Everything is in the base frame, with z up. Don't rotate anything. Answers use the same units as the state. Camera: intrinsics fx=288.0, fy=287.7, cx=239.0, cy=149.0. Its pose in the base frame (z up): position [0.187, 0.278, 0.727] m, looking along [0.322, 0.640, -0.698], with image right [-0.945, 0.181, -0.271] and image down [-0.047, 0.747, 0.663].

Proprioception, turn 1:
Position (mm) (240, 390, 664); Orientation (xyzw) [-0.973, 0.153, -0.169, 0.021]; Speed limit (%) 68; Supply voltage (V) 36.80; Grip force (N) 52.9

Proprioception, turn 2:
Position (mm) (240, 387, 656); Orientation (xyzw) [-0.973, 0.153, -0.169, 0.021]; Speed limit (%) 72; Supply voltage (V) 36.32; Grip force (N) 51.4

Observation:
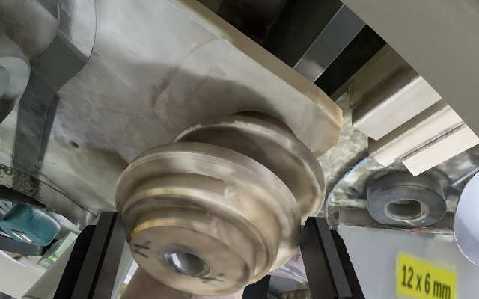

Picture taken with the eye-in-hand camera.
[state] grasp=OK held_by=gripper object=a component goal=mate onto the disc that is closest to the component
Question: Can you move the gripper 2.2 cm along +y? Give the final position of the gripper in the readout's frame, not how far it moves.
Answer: (240, 409, 656)
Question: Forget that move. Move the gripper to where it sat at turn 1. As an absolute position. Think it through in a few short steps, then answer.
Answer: Now at (240, 387, 656)
Move by (0, 3, 8)
x: 240 + 0 = 240
y: 387 + 3 = 390
z: 656 + 8 = 664
=> (240, 390, 664)
